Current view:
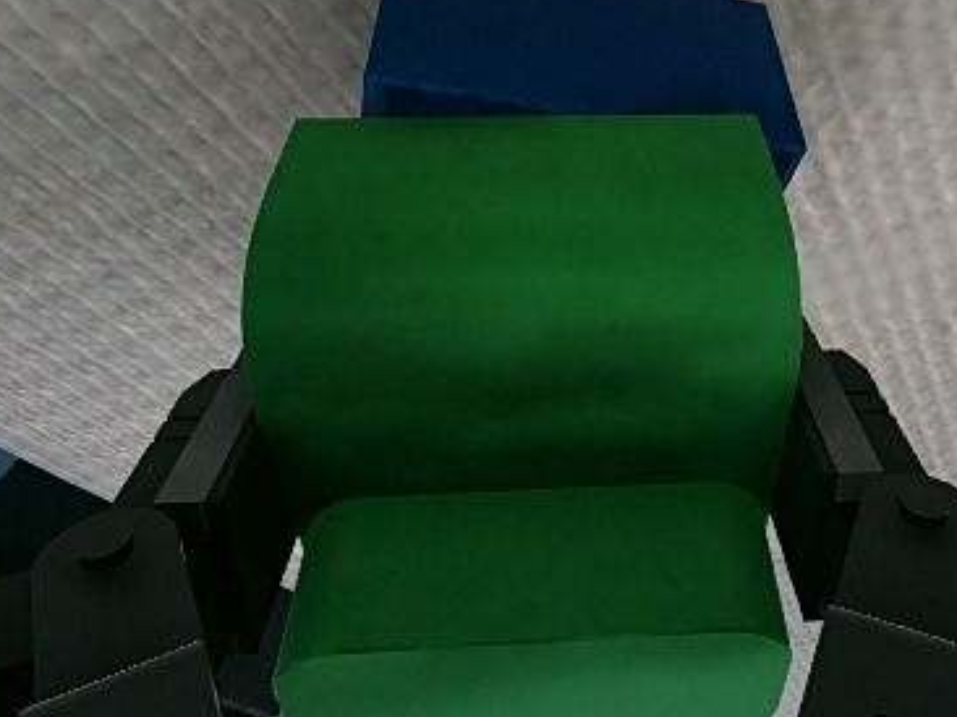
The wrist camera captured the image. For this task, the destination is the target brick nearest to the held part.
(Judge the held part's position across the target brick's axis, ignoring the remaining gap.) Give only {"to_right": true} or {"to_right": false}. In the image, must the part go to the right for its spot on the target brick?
{"to_right": true}
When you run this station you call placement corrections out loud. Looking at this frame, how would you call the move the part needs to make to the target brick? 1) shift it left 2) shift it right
2
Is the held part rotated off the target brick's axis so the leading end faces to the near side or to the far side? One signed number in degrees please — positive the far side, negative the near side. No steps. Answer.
9.2
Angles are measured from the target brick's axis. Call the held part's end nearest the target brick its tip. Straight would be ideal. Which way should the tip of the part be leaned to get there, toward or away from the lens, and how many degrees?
Toward the lens, 9.2°
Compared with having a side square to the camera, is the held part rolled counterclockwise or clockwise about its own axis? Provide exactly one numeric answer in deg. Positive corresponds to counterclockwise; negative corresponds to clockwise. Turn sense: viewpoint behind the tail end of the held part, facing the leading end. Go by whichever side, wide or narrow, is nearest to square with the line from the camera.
2.6
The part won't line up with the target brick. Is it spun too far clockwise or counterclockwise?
It's spun 12.9° too far counterclockwise.
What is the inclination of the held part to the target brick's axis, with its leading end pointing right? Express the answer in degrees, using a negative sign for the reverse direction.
0.1
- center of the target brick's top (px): (554, 260)
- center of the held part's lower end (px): (538, 289)
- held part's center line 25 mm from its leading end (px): (537, 409)
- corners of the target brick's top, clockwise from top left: (364, 72), (808, 147), (680, 385), (347, 353)
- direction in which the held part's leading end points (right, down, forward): [-0.08, -0.63, 0.77]
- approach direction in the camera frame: [-0.07, -0.75, 0.66]
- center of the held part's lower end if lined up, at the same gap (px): (554, 288)
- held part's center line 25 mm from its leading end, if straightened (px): (537, 427)
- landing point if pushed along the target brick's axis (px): (538, 261)
